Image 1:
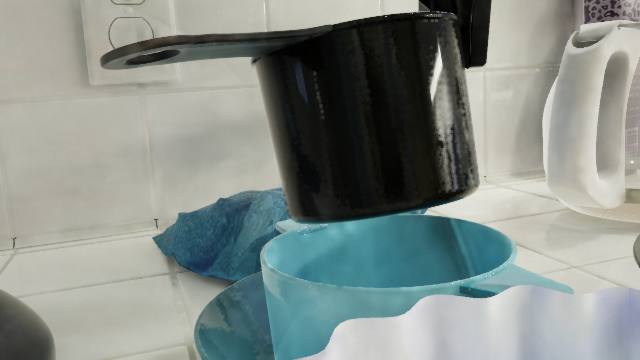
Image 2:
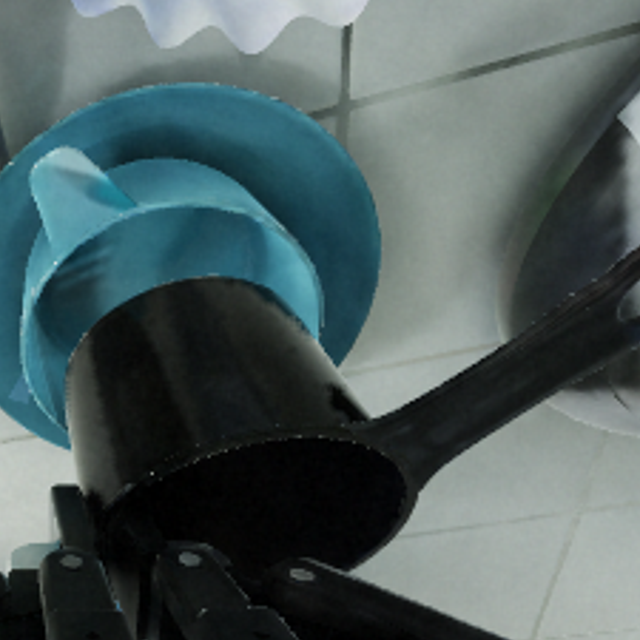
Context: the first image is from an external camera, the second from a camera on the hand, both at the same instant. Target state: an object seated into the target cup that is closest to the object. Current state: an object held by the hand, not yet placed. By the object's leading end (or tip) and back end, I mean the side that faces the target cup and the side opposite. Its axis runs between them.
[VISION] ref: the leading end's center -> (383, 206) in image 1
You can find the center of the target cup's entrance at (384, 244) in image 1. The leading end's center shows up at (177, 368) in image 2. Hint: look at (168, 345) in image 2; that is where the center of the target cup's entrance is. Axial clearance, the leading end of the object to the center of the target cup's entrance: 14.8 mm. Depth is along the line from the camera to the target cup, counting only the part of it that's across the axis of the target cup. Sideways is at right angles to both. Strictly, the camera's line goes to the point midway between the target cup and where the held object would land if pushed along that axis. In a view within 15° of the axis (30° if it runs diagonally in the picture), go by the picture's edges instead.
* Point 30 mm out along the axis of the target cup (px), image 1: (381, 165)
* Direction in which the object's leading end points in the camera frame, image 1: [0.18, 0.98, 0.04]
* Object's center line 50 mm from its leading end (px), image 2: (231, 503)
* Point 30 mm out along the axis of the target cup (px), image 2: (187, 402)
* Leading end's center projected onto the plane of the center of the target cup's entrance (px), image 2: (168, 342)
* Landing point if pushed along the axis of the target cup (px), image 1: (385, 245)
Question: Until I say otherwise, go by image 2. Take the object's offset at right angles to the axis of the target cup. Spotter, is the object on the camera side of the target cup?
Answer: Yes
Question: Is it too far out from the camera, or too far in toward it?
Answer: Too far in toward the camera, 1.2 mm.
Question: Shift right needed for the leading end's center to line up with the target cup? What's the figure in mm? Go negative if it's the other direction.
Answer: -0.4
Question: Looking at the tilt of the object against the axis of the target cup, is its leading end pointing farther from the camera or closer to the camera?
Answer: Closer
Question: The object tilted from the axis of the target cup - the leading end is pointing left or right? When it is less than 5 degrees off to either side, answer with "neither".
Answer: neither
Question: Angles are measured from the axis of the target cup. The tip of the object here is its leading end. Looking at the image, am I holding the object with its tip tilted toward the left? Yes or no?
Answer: Yes
